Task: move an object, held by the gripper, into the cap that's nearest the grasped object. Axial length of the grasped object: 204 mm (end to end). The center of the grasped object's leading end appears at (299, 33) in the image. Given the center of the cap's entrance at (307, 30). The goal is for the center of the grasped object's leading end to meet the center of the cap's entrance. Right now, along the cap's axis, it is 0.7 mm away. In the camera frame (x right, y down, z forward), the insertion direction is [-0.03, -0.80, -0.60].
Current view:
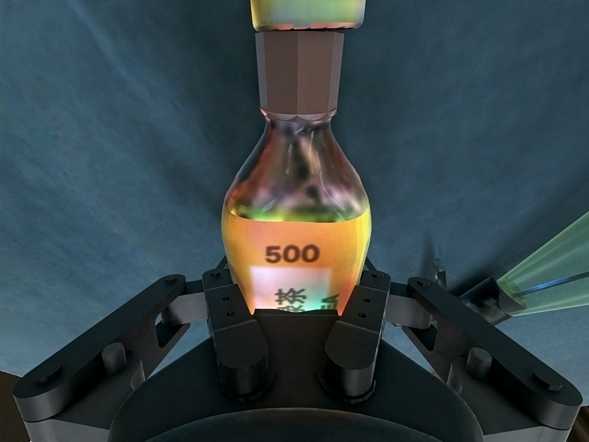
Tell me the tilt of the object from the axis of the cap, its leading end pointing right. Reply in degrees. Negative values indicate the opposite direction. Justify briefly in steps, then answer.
Leading end at (299, 33)
50 mm back along its center line: (297, 179)
If it were straight, that would be at (301, 178)
The difference has a component of 3.9 px left
At about 2.29 px/mm, that's 3.9 / 2.29 = 1.7 mm
Its rear end leans asin(1.7 / 50) = 2° that way, so its leading end points right
Answer: 2
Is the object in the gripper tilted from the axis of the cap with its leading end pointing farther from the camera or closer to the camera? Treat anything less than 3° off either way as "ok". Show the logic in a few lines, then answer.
Leading end at (299, 33)
50 mm back along its center line: (297, 179)
If it were straight, that would be at (301, 178)
The difference has a component of 1.1 px closer to the camera
At about 1.06 px/mm, that's 1.1 / 1.06 = 1.0 mm
Its rear end leans asin(1.0 / 50) = 1° that way, so its leading end points farther from the camera
Answer: ok
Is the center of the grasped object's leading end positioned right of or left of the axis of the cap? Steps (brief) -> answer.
Leading end at (299, 33), cap at (307, 30)
Gap along the axis ≈ 0.7 mm
Pushed straight in, it lands at (299, 30)
Its miss has a component of 8.1 px left
Scale that way ≈ 3.24 px/mm
Offset = 8.1 / 3.24 = 2.5 mm
Answer: left
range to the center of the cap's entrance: 9.4 cm
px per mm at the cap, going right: 3.2
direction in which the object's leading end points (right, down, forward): [0.01, -0.81, -0.59]
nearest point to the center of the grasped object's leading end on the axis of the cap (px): (307, 33)
